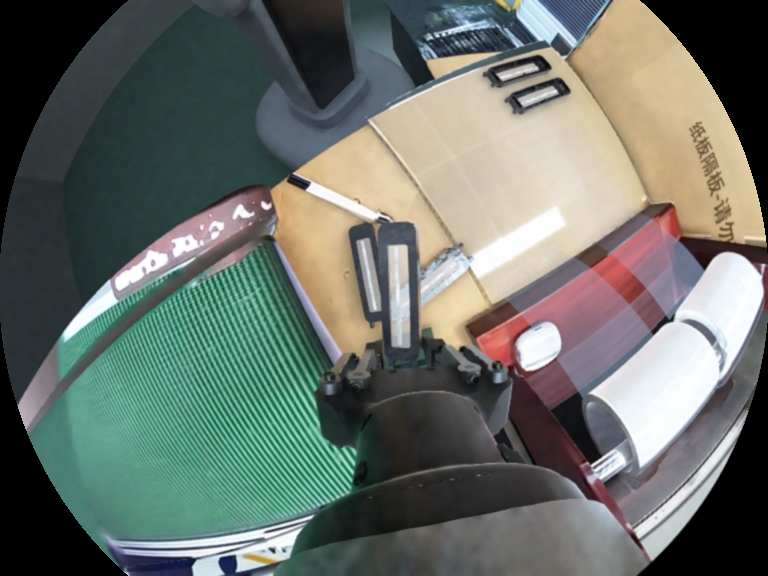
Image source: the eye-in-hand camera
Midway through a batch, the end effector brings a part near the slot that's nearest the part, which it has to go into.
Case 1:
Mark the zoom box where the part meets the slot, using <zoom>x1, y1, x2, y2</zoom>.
<zoom>290, 200, 470, 380</zoom>
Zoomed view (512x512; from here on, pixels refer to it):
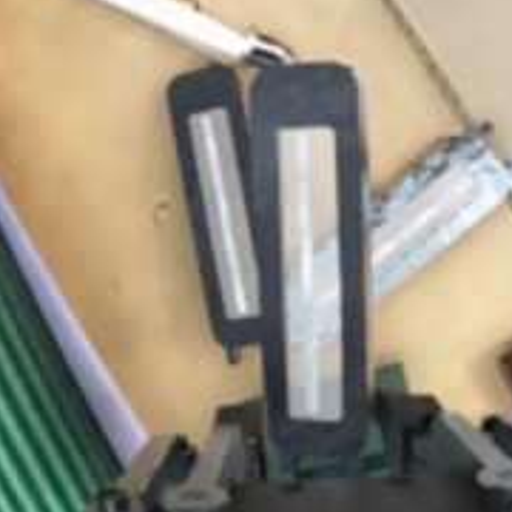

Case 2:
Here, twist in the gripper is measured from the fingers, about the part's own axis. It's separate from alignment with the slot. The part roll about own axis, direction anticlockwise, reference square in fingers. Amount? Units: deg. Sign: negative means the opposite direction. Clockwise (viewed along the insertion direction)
-18

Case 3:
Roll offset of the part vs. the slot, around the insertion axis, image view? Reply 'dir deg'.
cw 11

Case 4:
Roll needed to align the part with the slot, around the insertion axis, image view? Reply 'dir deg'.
ccw 11

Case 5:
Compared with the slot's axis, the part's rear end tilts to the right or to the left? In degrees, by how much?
14° right

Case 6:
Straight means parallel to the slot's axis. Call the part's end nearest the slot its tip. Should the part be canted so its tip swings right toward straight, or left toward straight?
Right

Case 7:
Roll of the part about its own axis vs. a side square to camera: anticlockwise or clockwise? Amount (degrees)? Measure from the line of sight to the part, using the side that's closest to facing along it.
15° clockwise

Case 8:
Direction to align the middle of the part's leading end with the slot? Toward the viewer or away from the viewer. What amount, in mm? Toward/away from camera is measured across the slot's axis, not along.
Unclear from this view: somewhere between 2.0 mm toward and 8.0 mm away. A closer look or another angle would help.

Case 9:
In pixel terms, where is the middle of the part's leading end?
x=322, y=469

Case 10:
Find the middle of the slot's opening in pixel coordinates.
x=340, y=470

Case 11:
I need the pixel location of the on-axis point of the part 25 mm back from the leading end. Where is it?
x=320, y=395

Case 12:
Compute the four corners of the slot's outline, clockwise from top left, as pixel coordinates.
x=292, y=472, x=390, y=449, x=391, y=468, x=288, y=491

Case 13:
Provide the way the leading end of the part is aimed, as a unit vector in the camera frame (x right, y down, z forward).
[0.05, 0.99, 0.15]

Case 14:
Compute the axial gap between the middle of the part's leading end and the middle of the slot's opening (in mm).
3.9
